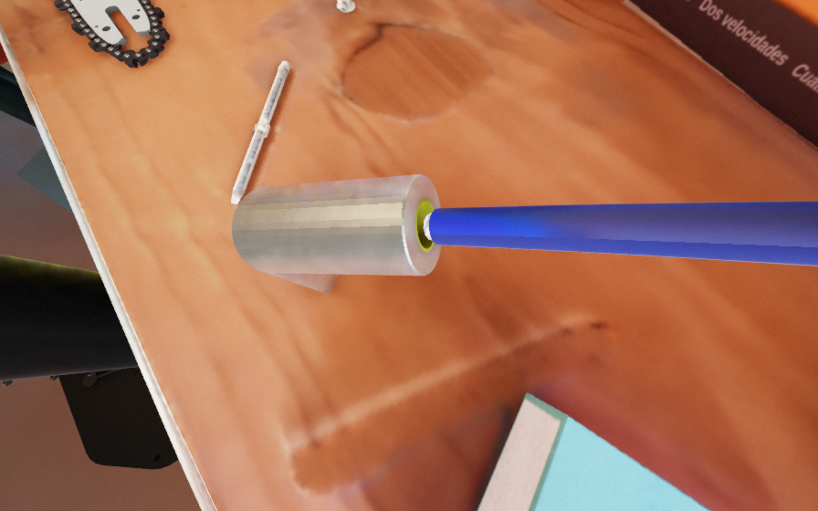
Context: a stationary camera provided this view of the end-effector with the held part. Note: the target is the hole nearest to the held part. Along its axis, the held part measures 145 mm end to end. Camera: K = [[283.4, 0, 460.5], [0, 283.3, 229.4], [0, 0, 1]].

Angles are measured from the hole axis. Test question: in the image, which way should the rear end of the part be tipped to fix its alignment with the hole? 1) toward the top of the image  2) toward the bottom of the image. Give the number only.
1
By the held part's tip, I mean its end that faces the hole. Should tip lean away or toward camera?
toward
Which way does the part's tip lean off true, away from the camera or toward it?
Away
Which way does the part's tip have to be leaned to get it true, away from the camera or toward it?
Toward
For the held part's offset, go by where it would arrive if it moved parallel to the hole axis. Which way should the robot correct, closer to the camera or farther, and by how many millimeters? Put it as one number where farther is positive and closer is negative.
+5 mm
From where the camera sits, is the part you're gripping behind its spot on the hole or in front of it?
In front
